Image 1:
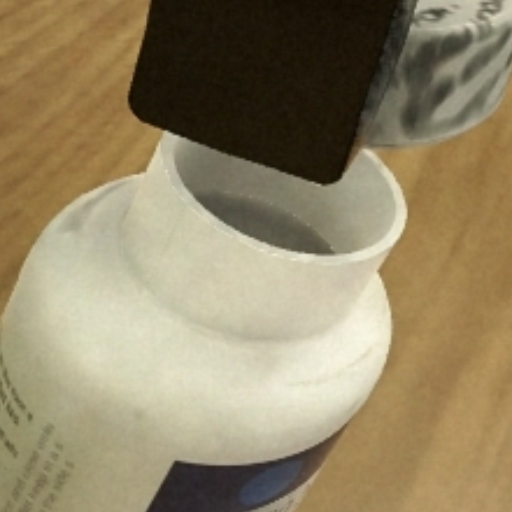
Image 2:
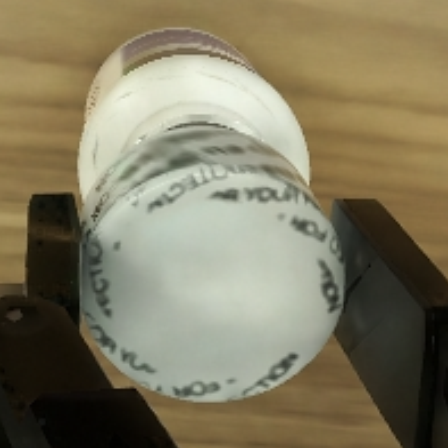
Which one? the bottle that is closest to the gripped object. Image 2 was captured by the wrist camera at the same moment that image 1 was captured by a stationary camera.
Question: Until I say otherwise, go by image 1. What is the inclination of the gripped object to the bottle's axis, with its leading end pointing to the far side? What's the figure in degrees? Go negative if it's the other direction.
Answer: +4
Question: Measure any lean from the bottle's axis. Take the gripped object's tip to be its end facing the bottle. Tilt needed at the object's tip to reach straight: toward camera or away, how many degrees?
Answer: Toward, 4°
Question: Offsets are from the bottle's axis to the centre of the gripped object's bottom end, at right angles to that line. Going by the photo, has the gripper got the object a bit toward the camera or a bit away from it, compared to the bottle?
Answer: A bit away from the camera, 2.2 mm.
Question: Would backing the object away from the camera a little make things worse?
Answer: Yes
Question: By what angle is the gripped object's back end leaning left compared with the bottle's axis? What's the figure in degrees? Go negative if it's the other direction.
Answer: +13
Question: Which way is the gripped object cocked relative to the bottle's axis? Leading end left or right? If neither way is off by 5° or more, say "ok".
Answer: right
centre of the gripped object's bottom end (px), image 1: [347, 61]
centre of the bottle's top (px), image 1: [291, 176]
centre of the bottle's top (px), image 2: [201, 199]
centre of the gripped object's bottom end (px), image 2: [196, 232]
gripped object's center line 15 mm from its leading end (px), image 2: [212, 283]
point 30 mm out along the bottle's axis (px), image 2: [218, 252]
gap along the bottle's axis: 16.9 mm
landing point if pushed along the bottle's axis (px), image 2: [189, 204]
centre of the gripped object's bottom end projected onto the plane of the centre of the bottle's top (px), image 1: [290, 164]
